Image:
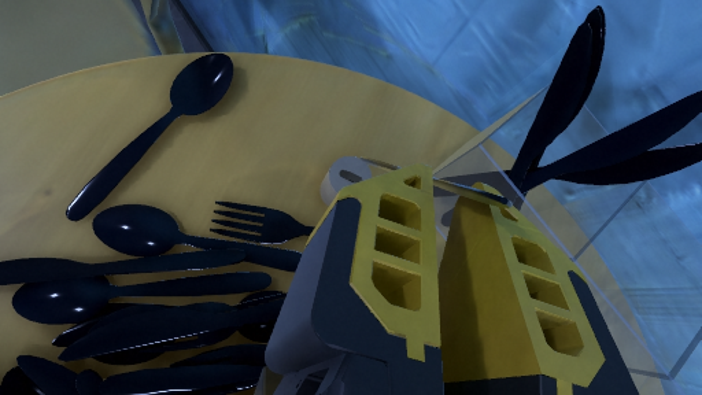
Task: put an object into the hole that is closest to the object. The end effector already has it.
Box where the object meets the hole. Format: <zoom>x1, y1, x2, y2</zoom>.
<zoom>280, 110, 420, 250</zoom>
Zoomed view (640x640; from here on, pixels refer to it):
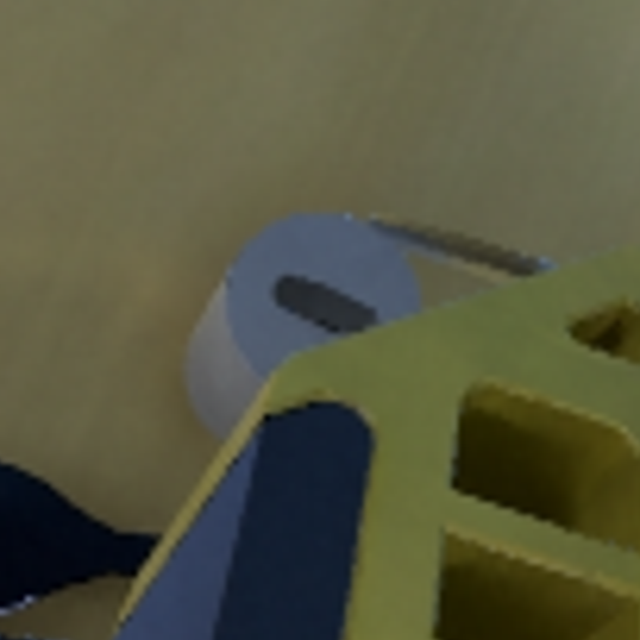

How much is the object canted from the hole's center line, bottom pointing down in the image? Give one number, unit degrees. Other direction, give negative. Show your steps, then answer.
Bottom at [399, 235]
50 mm back along its center line: [499, 266]
If it were straight, that would be at [524, 83]
The difference has a component of 172.2 px down in the image
At about 9.31 px/mm, that's 172.2 / 9.31 = 18.5 mm
Its tail end leans asin(18.5 / 50) = 22° that way, so its bottom points up in the image
=> -22

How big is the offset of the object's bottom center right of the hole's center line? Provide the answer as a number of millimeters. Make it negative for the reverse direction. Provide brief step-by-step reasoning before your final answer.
Bottom at [399, 235], hole at [326, 307]
Gap along the axis ≈ 18.6 mm
Pushed straight in, it lands at [364, 277]
Its miss has a component of 38.7 px right
Scale that way ≈ 7.26 px/mm
Offset = 38.7 / 7.26 = 5.3 mm
=> 5.3

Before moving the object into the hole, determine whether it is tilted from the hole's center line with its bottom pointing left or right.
Right

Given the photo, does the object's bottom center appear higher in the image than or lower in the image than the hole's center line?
Higher

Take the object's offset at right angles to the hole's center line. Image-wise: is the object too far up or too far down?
Too far up

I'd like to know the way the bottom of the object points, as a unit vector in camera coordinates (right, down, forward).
[-0.17, -0.15, 0.98]

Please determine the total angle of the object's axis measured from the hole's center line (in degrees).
22°
